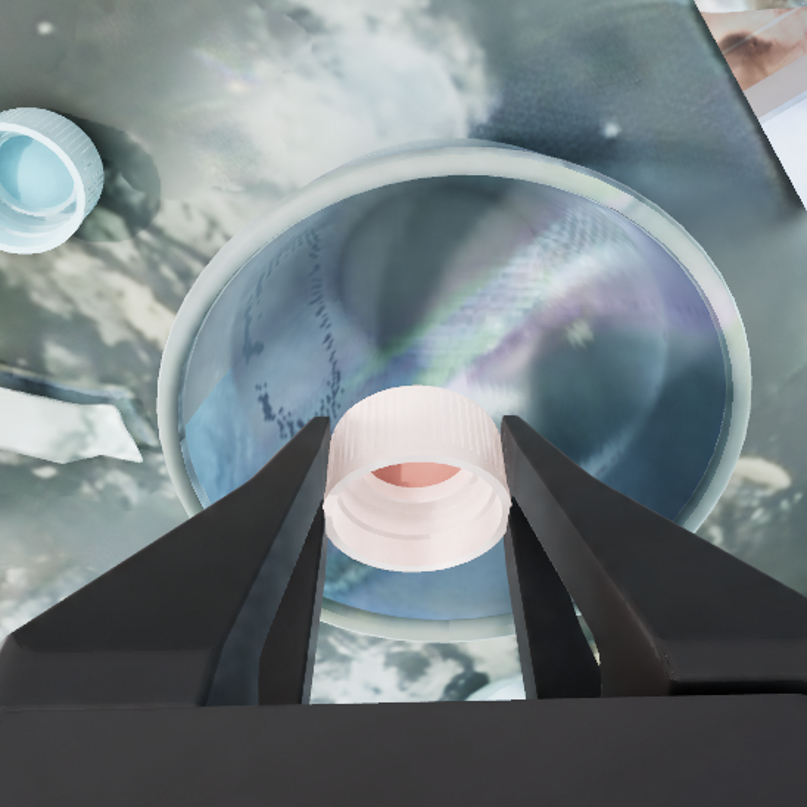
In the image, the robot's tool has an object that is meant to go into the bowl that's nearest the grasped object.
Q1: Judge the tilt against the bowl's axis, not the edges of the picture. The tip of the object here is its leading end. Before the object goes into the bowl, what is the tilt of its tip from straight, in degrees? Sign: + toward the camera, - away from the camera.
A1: +11.2°
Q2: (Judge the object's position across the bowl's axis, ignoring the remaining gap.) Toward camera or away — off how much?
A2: 2.1 mm toward the camera.
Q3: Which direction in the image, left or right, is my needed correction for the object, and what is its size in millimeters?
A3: Right, 8.1 mm
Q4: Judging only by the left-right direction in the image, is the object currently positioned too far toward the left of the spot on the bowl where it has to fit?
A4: Yes
